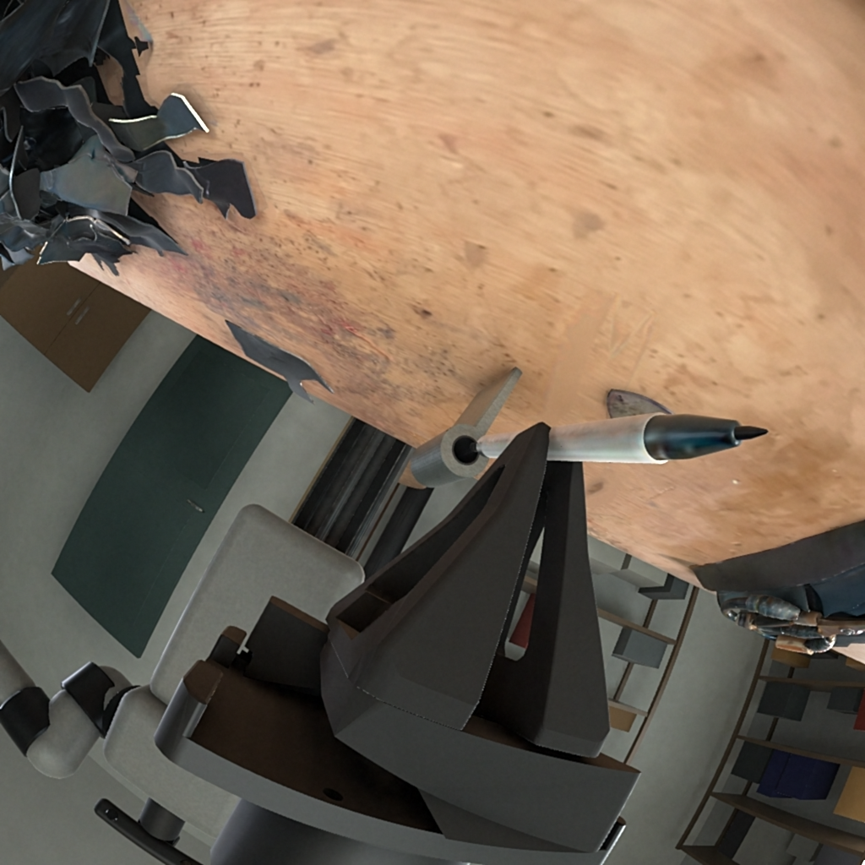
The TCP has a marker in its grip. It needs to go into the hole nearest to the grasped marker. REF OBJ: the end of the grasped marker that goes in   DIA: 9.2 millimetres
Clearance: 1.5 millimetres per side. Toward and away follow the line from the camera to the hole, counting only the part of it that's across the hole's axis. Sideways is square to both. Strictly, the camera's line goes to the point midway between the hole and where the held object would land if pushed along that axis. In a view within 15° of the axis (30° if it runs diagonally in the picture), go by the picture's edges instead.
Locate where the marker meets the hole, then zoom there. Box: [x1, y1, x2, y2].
[420, 400, 520, 500]
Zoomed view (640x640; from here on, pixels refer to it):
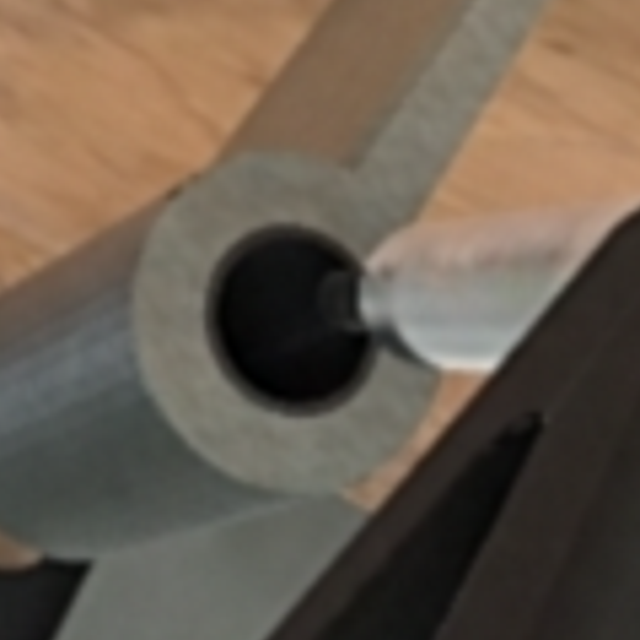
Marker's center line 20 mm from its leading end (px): (428, 295)
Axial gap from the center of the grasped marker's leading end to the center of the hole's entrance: 2.3 mm
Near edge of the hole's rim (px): (222, 351)
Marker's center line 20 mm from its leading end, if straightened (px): (472, 241)
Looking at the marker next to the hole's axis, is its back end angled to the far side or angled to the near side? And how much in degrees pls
12.5 deg to the near side
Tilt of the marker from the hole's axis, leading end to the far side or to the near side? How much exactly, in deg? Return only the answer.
12.5 deg to the far side
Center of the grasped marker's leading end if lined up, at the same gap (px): (307, 314)
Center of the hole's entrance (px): (294, 320)
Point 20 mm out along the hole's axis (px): (419, 264)
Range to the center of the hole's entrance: 19.6 cm
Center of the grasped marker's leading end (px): (341, 299)
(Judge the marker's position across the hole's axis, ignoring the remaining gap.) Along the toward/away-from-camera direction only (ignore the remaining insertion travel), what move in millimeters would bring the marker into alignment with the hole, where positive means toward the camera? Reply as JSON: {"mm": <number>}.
{"mm": 3.0}
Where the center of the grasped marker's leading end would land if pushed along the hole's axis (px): (328, 305)
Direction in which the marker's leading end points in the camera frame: [-0.18, 0.04, 0.98]
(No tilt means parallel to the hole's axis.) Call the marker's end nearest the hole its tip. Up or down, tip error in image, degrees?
Up 5.7°
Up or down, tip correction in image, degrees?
Down 5.7°
